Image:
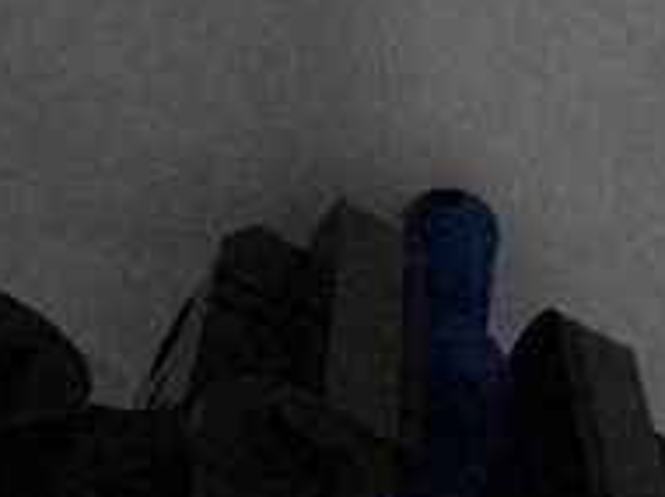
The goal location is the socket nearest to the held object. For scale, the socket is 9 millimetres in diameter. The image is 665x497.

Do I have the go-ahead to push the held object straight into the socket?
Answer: Not yet. Swing the held object's tail end 14° right, pivoting on its leading end. Then guide it straight in.
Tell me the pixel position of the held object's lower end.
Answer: [447, 248]
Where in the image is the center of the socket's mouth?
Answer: [444, 240]
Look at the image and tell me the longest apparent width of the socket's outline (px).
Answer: 108 px
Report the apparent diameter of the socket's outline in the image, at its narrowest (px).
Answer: 97 px
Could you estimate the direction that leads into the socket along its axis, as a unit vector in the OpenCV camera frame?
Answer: [-0.12, -0.38, 0.92]
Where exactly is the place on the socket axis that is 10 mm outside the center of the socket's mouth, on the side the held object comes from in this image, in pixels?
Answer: [463, 289]
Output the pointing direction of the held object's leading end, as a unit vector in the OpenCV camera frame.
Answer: [0.10, -0.46, 0.88]
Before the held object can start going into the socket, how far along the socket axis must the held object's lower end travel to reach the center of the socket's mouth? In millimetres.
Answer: 1.6 mm
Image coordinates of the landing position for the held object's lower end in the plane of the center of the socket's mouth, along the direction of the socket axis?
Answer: [444, 240]
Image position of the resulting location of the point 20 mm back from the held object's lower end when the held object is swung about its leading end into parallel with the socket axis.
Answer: [486, 353]
